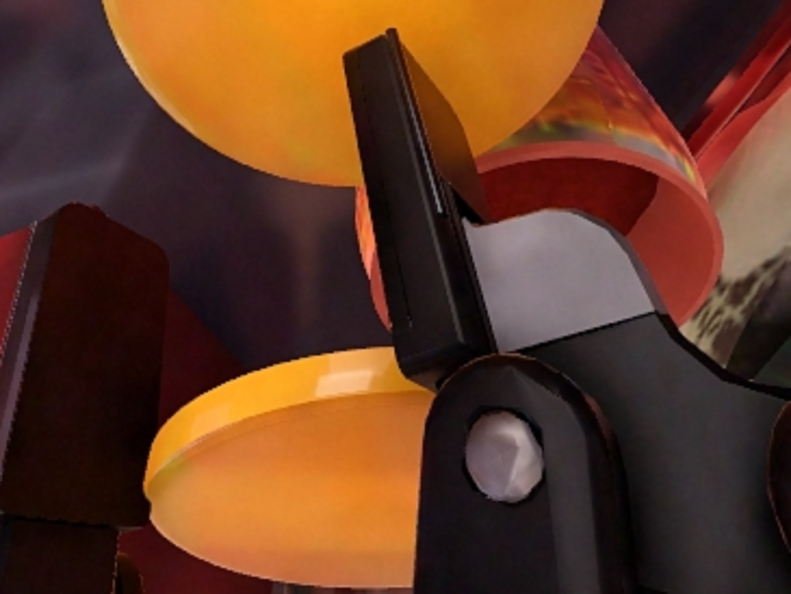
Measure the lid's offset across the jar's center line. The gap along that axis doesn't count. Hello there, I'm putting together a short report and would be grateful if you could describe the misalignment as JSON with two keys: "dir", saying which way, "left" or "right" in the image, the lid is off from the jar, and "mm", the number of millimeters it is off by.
{"dir": "left", "mm": 28.0}

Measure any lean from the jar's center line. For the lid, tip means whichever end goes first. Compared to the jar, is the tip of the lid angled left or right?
Left.

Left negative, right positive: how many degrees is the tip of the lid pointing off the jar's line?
-2°

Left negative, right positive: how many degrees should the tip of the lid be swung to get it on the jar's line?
2°

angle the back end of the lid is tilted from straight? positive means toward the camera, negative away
-5°
